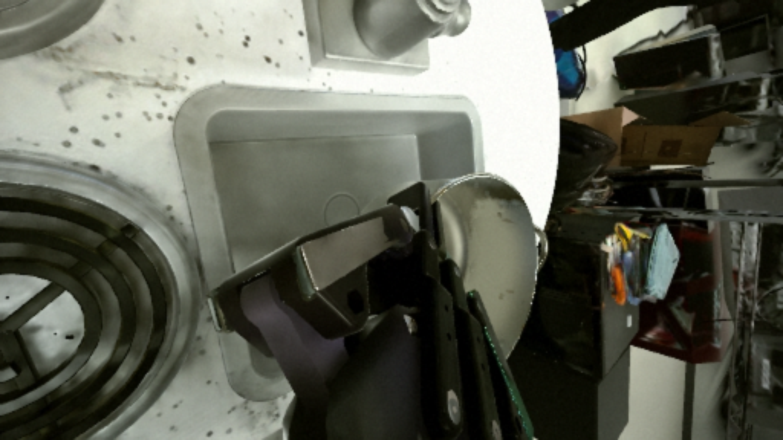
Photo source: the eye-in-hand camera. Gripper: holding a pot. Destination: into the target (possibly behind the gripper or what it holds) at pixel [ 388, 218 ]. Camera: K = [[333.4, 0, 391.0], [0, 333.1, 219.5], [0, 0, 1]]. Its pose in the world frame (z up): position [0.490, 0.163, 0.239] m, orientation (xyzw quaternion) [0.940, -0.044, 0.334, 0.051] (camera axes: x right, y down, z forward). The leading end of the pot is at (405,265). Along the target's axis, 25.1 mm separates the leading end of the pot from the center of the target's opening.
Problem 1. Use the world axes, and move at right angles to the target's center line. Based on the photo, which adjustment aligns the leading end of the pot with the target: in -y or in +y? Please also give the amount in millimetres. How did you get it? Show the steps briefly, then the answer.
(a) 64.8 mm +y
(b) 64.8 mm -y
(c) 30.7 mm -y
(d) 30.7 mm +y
Move down in the image ≈ -31.1 mm, along [-0.29, -0.96, 0.00]
Move away from the camera ≈ -3.0 mm, along [0.96, -0.29, 0.00]
y: -31.1 × -0.96 + -3.0 × -0.29 = 30.7 mm
Final answer: d
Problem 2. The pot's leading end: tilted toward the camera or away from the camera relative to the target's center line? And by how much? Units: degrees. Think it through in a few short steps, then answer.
If it were straight, the pot would be seen about 43° from end-on
It's seen about 43° from end-on
Its rear end leans 43 - 43 = 0°
Final answer: 0°
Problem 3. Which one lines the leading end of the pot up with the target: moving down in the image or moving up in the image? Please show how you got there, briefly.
Leading end at (405,265), target at (388,218)
Gap along the axis ≈ 25.1 mm
Pushed straight in, it lands at (383,259)
Its miss has a component of 40.8 px down in the image
Scale that way ≈ 1.31 px/mm
Offset = 40.8 / 1.31 = 31.1 mm
Final answer: Up
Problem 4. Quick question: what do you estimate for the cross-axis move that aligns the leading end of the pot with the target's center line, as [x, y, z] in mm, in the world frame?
[6.1, 30.6, 0.0]
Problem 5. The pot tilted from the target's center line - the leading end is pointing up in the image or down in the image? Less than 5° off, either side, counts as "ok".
ok
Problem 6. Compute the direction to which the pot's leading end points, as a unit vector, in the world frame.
[0.03, 0.05, -1.00]
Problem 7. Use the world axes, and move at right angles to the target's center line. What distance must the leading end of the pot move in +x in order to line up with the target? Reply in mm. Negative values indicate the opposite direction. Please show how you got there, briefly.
Move down in the image ≈ -31.1 mm, along [-0.29, -0.96, 0.00]
Move away from the camera ≈ -3.0 mm, along [0.96, -0.29, 0.00]
x: -31.1 × -0.29 + -3.0 × 0.96 = 6.1 mm
Final answer: 6.1
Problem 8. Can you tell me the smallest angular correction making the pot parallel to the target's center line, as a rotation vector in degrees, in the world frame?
[-3, 2, 0]
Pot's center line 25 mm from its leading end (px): (430,273)
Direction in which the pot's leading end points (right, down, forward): [-0.61, -0.12, 0.78]
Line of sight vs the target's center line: 39°
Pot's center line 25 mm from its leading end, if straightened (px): (431,271)
